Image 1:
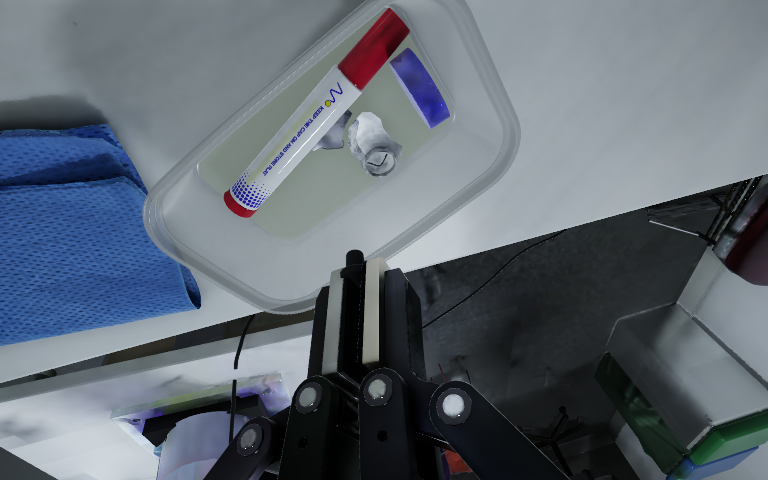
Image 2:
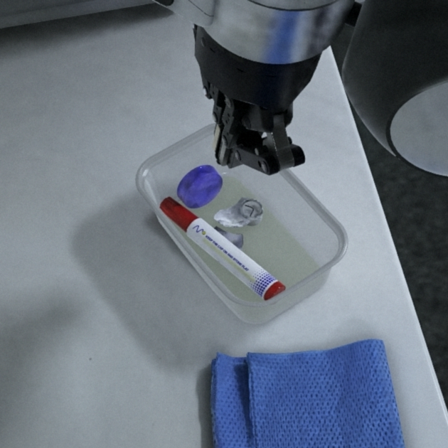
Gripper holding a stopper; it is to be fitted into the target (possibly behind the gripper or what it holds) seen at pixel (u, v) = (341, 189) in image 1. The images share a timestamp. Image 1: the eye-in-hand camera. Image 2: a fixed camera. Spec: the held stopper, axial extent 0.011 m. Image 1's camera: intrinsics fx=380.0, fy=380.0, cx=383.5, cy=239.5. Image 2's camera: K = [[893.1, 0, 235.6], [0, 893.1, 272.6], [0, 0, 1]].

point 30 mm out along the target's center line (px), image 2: [237, 184]
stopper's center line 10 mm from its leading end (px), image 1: [355, 278]
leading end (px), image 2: [220, 161]
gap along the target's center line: 60.8 mm
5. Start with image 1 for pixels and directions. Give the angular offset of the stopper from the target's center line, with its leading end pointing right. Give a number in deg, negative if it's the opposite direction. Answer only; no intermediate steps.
9.2
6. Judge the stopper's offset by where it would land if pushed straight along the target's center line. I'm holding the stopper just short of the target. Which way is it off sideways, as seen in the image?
Left.
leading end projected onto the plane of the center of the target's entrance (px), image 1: [332, 168]
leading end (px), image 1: [354, 253]
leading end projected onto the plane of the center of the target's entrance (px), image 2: [224, 211]
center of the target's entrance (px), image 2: [238, 207]
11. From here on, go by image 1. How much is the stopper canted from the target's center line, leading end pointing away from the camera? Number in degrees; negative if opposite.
-11.3
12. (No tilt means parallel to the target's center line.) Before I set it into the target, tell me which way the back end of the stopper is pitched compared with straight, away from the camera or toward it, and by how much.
Away from the camera by 11.3°
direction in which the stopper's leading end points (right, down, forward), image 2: [-0.18, 0.42, 0.89]
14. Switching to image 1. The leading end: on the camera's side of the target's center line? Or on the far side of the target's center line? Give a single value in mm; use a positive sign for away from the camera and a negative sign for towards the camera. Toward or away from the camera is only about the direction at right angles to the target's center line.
-11.8
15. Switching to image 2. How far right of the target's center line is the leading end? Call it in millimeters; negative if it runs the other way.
-11.6
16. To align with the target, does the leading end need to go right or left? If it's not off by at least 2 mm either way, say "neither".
right
